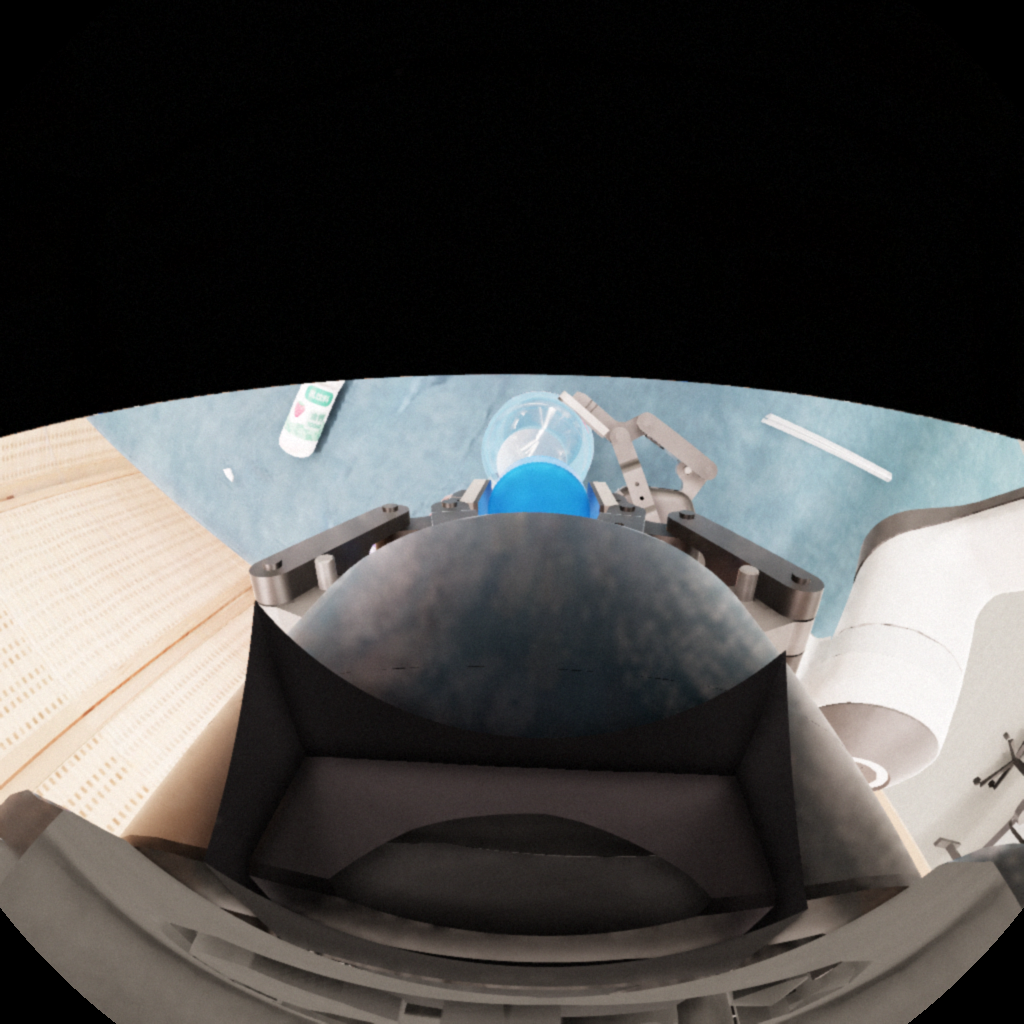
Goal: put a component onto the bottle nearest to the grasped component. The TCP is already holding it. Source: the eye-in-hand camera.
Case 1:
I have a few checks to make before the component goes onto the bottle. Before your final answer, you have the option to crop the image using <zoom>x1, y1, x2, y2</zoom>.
<zoom>450, 430, 640, 620</zoom>
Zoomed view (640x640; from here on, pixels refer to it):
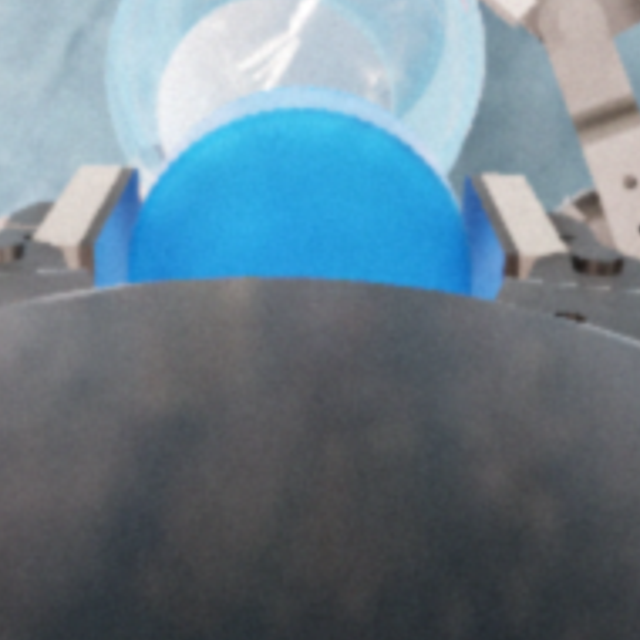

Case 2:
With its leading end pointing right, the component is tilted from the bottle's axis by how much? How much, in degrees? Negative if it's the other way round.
-1

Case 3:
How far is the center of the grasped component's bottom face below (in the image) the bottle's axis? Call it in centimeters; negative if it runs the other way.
1.29

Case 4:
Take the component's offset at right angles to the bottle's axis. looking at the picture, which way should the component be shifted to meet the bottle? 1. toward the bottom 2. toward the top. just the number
2

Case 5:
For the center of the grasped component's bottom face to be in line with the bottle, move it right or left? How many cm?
Left, 0.47 cm

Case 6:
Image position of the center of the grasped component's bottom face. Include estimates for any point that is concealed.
[301, 244]

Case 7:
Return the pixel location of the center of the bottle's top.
[275, 114]

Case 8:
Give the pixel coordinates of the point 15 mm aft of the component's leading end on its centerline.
[299, 273]

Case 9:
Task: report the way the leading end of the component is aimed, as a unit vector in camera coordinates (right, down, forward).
[0.07, -0.25, 0.97]

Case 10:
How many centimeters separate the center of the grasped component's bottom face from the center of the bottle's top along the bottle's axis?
Hard to tell from nearly end-on: probably 1.30 to 3.50 cm. A side view would help.

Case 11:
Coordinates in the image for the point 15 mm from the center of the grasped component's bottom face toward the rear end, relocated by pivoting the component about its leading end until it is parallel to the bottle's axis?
[296, 273]

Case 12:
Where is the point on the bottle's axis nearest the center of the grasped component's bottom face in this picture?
[265, 143]

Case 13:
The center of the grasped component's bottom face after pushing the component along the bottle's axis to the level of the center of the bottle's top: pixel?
[307, 204]

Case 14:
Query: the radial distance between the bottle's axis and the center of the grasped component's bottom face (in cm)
1.37 cm
